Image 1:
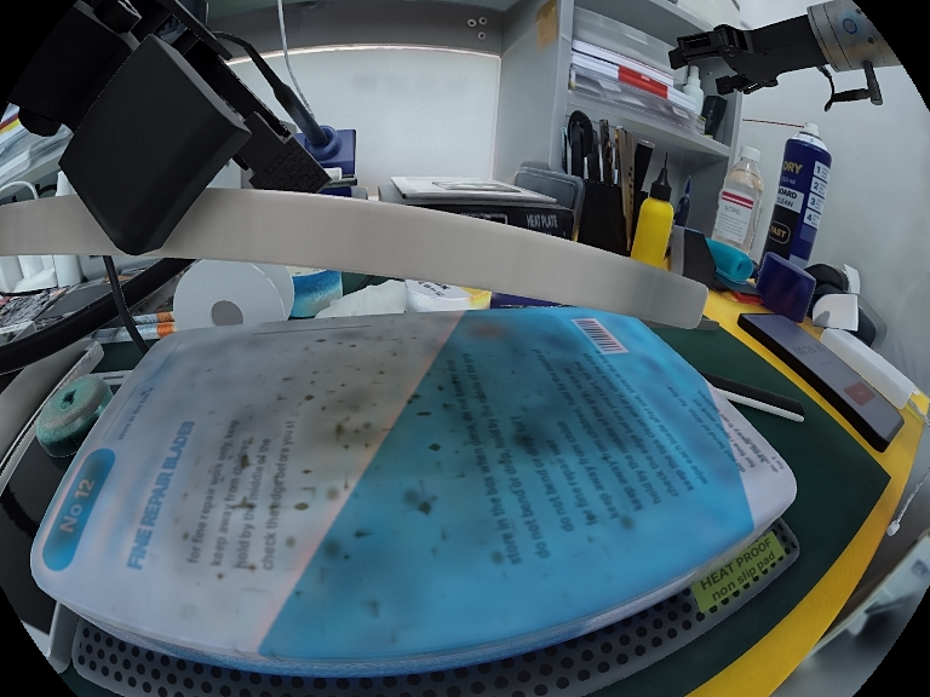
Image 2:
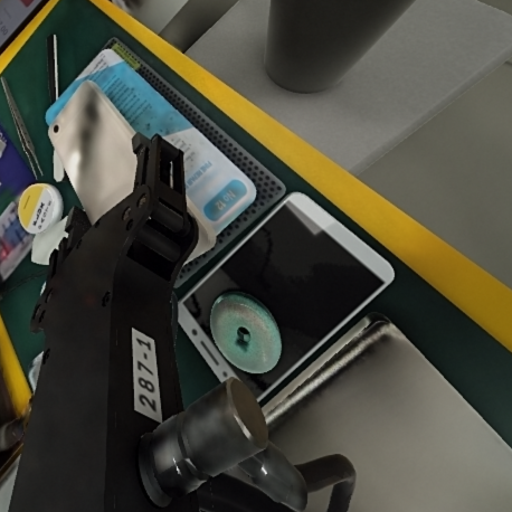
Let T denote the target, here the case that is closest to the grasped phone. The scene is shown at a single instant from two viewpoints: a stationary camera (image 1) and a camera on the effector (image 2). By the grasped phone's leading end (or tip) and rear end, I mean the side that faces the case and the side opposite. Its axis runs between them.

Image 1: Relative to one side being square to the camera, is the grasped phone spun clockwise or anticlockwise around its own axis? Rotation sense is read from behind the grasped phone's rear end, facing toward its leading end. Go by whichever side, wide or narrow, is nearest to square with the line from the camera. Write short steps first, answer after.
Across its leading end, its midline runs from (61, 231) to (622, 292)
Square to the camera, that would run from (28, 239) to (592, 280)
So it's rolled about 10° clockwise
Final answer: Clockwise
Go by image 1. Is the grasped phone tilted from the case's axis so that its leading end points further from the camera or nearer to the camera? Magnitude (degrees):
Nearer, 9°
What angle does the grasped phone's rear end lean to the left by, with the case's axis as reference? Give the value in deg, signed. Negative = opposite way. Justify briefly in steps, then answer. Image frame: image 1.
Leading end at (312, 239)
10 mm back along its center line: (319, 190)
If it were straight, that would be at (309, 191)
The difference has a component of 9.4 px to the right
At about 4.95 px/mm, that's 9.4 / 4.95 = 1.9 mm
Its rear end leans asin(1.9 / 10) = 11° that way, so its leading end points to the left
Final answer: -11
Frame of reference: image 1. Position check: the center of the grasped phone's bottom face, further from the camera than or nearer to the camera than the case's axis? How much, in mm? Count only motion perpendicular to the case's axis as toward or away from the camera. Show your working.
Image 1: leading end at (312, 239), case at (408, 411)
Image 2: leading end at (113, 170), case at (128, 146)
Let g be the gap along the axis, d the offset away from image 1's camera, and s the offset to the right in image 1
s ≈ -17.0 mm
In image 1 it looks 34.6 mm out along the axis: 0.74 g + 0.66 d + 0.09 s = 34.6
In image 2 it looks 19.5 mm across the axis (down is positive): 0.88 d - 0.47 s = 19.5
Solving: g = 37.2 mm, d = 13.1 mm
Final answer: Further, 13.1 mm
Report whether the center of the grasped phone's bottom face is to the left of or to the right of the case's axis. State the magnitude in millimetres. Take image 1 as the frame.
Left, 17.0 mm
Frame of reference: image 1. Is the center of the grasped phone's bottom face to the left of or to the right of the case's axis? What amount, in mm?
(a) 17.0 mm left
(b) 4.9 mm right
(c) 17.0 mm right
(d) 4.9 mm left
a
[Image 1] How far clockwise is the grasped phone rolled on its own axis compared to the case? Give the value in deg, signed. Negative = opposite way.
0
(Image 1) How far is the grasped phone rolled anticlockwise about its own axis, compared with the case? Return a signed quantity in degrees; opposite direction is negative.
0
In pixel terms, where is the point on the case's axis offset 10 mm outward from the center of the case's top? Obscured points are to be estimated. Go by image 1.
(406, 376)
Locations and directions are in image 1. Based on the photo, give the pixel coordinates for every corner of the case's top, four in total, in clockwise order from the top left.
(164, 329), (623, 305), (811, 488), (15, 575)
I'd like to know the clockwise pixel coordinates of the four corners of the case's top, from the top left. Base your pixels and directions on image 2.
(107, 44), (265, 193), (158, 289), (41, 116)
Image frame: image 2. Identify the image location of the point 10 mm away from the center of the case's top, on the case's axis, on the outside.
(123, 144)
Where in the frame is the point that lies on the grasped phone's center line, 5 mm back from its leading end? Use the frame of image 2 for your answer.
(109, 169)
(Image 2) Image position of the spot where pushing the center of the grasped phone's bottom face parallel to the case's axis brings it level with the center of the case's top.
(132, 171)
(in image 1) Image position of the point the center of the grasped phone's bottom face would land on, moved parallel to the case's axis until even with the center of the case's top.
(333, 386)
